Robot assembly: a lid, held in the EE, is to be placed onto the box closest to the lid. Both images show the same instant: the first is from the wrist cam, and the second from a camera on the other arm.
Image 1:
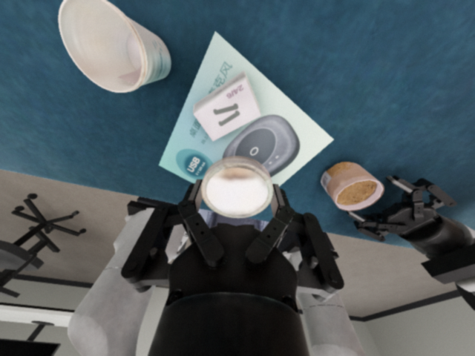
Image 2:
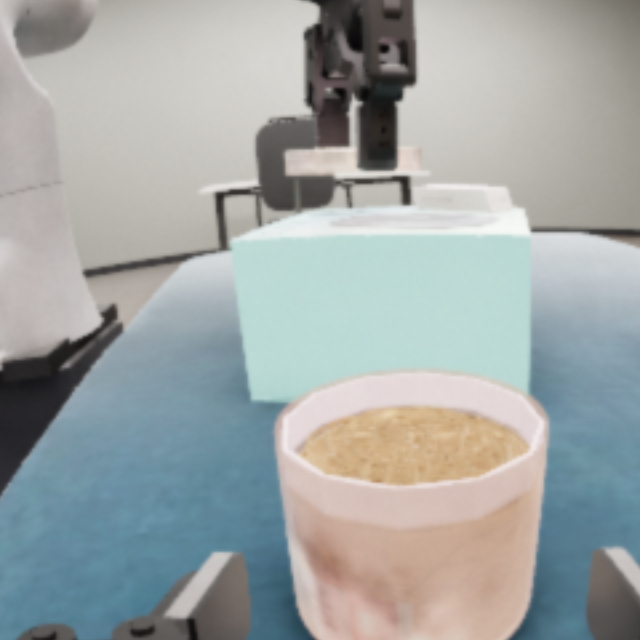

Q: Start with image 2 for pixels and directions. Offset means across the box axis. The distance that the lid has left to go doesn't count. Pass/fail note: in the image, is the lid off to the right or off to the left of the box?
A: Off to the left

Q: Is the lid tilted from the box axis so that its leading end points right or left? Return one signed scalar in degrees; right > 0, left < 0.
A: -2

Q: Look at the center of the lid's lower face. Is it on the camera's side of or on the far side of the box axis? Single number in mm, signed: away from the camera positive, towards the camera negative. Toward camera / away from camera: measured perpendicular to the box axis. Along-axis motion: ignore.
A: -10.8

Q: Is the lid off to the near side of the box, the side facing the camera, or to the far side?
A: near
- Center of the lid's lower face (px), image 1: [237, 186]
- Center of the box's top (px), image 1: [238, 153]
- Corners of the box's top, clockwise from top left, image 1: [215, 29], [334, 139], [249, 212], [157, 165]
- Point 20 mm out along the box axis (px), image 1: [238, 161]
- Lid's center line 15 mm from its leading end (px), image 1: [236, 194]
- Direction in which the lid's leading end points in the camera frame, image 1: [0.03, -0.57, 0.82]
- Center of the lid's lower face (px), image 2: [353, 171]
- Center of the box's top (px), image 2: [398, 215]
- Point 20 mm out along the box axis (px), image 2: [397, 185]
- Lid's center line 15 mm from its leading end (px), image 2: [353, 148]
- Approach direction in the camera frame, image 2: [0.03, 0.88, 0.47]
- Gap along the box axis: 30.4 mm
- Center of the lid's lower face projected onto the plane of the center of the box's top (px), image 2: [355, 219]
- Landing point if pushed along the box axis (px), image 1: [238, 172]

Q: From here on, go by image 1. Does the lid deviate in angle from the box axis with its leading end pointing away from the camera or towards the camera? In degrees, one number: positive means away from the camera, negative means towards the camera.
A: 1
